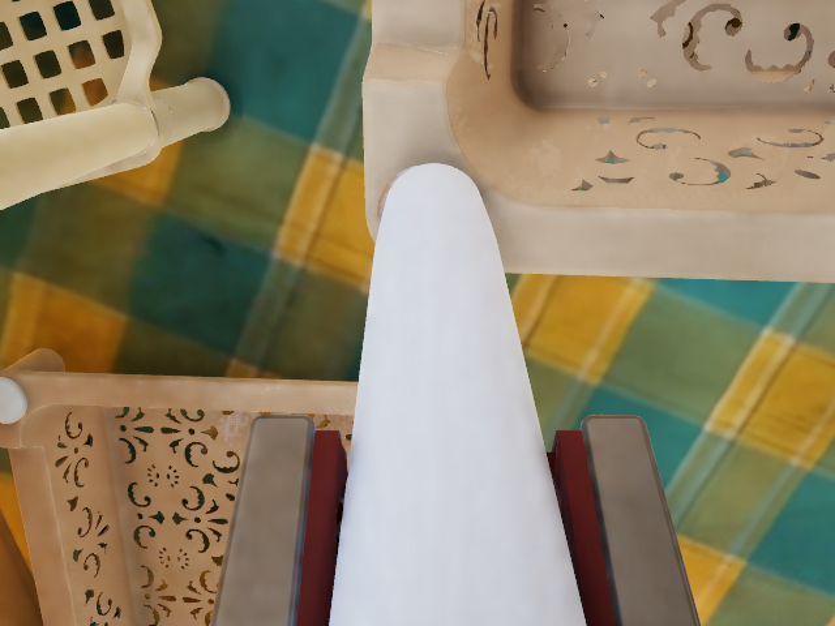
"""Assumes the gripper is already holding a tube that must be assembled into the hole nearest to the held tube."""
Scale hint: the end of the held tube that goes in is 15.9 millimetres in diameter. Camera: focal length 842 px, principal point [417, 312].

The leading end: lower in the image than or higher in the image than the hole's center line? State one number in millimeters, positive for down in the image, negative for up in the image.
-2.3
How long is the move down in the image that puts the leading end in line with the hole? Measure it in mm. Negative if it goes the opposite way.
2.3
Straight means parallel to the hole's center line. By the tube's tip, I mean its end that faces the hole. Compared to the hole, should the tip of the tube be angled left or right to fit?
Right.
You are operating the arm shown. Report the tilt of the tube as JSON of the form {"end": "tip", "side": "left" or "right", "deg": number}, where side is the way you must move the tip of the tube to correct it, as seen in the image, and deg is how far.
{"end": "tip", "side": "right", "deg": 6}
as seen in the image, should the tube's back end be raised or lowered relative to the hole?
it should be raised.
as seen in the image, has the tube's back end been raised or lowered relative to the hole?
it's been lowered.
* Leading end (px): [433, 209]
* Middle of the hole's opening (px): [426, 214]
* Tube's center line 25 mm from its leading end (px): [437, 278]
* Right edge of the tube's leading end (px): [482, 208]
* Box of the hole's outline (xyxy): [377, 164, 477, 262]
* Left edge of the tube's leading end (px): [384, 210]
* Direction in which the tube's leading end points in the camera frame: [0.00, -0.46, 0.89]
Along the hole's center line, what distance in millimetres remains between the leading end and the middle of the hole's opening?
Can't tell exactly from nearly end-on: probably 0 to 15 mm. A side view would help.
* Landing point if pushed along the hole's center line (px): [437, 201]
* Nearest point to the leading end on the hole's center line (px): [422, 223]
